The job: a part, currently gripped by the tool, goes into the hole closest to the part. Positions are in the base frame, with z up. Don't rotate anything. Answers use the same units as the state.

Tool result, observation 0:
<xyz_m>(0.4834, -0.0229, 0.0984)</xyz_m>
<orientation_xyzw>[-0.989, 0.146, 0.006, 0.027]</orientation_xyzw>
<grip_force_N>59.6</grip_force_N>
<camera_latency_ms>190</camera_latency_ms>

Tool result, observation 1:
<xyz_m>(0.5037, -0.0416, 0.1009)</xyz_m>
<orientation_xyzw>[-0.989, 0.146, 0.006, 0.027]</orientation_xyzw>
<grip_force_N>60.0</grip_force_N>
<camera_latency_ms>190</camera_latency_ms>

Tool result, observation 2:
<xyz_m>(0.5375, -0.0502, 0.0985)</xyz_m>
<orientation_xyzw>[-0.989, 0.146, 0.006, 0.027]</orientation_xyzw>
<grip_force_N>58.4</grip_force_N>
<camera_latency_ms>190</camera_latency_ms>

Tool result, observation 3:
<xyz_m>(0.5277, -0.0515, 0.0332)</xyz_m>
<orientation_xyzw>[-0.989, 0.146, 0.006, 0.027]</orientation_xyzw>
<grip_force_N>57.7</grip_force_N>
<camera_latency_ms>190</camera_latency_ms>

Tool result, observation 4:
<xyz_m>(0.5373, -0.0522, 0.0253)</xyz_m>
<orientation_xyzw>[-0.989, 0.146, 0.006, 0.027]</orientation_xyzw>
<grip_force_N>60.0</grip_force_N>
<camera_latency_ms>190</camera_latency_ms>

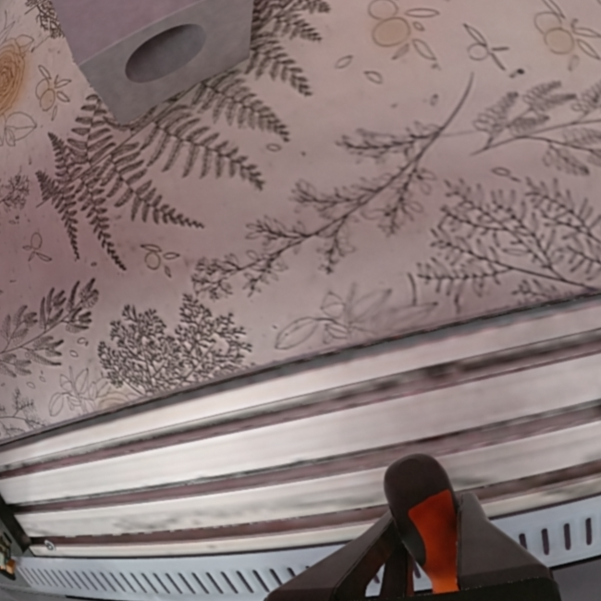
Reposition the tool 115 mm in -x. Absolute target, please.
(0.4223, -0.0522, 0.0253)
